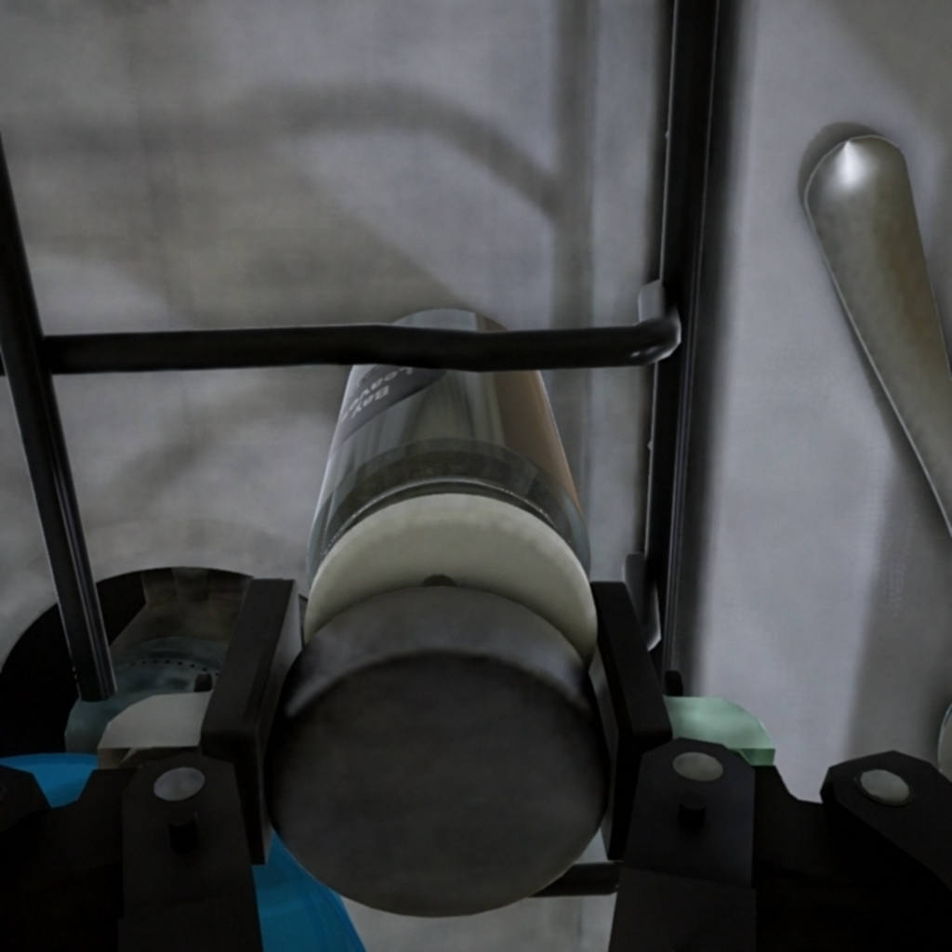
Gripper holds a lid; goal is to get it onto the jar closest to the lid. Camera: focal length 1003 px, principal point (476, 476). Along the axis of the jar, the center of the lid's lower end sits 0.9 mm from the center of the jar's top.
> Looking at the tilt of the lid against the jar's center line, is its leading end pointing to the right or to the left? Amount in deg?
1 deg right
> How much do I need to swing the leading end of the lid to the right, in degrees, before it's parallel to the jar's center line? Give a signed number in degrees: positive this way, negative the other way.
-1
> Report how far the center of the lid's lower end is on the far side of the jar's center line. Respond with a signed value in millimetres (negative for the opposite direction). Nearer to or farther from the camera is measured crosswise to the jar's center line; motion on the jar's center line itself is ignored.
12
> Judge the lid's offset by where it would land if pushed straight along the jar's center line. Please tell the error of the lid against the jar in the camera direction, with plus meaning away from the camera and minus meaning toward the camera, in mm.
+12 mm
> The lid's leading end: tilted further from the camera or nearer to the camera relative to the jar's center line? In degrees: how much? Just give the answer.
1 deg further
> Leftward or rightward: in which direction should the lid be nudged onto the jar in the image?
Rightward
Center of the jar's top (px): (451, 644)
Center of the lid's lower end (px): (438, 722)
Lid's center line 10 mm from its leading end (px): (437, 771)
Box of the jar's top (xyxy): [304, 513, 598, 759]
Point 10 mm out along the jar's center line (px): (453, 689)
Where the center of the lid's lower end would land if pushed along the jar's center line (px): (438, 718)
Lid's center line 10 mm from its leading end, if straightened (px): (439, 772)
